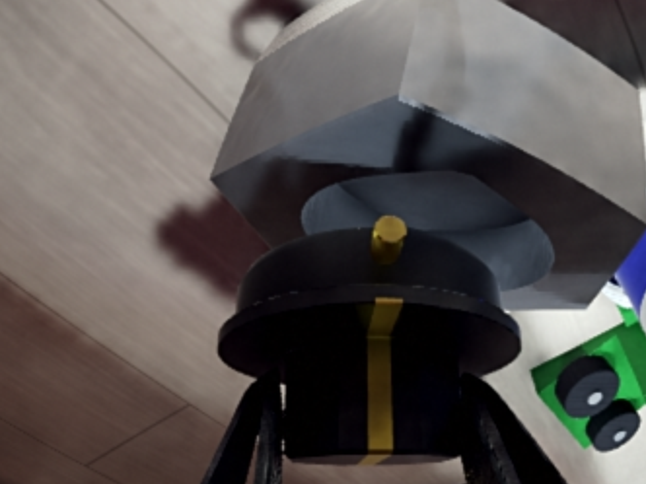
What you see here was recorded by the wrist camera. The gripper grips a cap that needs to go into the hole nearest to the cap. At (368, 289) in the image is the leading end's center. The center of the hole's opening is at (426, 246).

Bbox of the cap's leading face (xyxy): [242, 224, 494, 329]
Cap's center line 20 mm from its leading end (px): (369, 360)
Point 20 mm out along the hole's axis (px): (415, 304)
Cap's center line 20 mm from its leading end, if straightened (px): (353, 360)
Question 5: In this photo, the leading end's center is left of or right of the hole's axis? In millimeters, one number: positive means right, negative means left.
-14.0
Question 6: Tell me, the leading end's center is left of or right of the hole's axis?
Left
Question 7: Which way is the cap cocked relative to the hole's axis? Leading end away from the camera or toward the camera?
Away
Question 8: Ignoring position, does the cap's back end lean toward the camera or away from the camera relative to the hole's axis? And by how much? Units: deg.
5° toward
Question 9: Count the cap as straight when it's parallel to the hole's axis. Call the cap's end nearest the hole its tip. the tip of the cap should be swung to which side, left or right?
right
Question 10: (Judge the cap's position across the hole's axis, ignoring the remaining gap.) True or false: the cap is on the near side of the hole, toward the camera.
True
